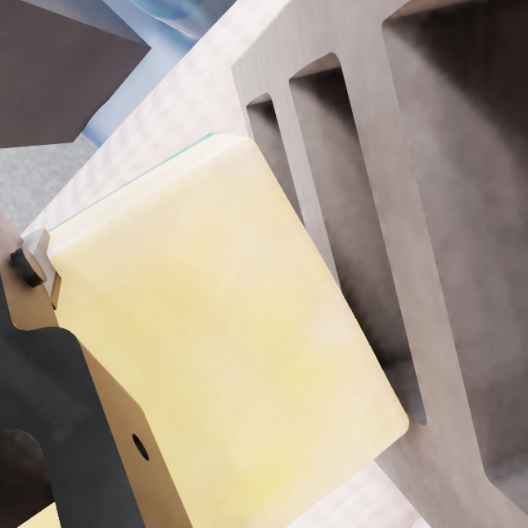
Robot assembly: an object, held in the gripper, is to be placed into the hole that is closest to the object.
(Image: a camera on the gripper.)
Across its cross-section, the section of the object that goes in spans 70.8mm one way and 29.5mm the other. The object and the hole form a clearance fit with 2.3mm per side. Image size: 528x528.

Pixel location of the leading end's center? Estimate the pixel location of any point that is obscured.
(314, 274)
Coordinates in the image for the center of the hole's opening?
(352, 238)
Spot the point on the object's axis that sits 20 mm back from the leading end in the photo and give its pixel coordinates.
(235, 328)
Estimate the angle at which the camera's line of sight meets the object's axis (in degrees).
77.6
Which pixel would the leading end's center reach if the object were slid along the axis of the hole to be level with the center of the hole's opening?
(359, 259)
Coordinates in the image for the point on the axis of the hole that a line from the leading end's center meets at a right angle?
(307, 252)
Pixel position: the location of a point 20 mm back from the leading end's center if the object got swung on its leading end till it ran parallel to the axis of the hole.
(223, 303)
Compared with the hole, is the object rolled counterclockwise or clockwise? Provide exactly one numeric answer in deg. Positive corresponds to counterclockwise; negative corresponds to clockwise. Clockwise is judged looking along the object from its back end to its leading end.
-5.5
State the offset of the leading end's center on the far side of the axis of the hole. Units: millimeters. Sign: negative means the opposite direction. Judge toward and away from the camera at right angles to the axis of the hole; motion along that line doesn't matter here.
0
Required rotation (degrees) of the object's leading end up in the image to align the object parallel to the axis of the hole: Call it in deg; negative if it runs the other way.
-16.0
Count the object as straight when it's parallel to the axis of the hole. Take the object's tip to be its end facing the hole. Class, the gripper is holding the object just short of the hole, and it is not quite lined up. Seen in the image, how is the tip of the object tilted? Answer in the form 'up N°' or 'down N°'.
up 16.0°
